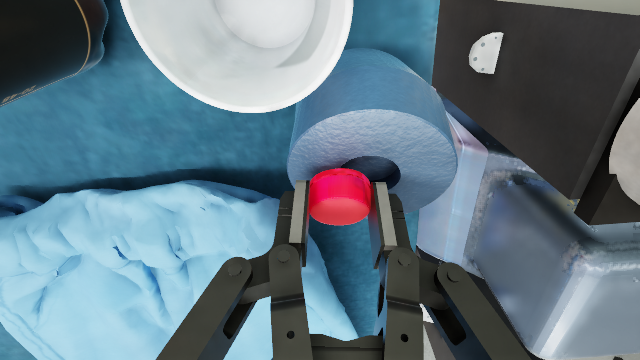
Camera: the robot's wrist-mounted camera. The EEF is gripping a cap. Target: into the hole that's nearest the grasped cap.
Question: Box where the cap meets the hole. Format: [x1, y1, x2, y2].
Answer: [270, 60, 480, 270]
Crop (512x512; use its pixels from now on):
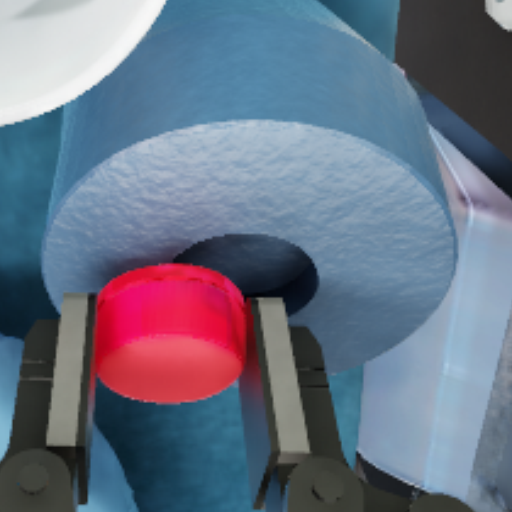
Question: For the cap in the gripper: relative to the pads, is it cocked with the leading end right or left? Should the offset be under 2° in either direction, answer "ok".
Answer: ok
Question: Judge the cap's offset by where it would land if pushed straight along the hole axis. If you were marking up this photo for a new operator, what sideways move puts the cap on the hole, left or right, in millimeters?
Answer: Right, 15.2 mm
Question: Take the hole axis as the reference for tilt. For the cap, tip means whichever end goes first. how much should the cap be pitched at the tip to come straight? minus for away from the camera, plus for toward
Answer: -5°
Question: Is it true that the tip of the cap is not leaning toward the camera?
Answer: No
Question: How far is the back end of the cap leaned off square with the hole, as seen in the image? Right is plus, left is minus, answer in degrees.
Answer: 3°
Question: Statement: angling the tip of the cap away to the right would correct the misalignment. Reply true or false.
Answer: true
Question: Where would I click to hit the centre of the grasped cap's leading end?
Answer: [169, 306]
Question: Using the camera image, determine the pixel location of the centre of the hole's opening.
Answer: [241, 283]
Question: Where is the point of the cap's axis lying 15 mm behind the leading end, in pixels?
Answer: [170, 368]
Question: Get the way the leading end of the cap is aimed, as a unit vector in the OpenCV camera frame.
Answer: [0.03, -0.83, 0.56]
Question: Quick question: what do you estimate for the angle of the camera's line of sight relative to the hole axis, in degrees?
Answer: 51°
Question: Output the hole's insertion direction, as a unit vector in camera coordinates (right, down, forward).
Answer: [0.08, -0.78, 0.62]
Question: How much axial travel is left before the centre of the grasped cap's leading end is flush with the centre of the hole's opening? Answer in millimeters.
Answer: 6.9 mm
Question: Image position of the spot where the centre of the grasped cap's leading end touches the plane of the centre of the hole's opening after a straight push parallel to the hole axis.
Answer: [171, 281]
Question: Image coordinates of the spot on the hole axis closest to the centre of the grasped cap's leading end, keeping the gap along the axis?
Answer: [241, 309]
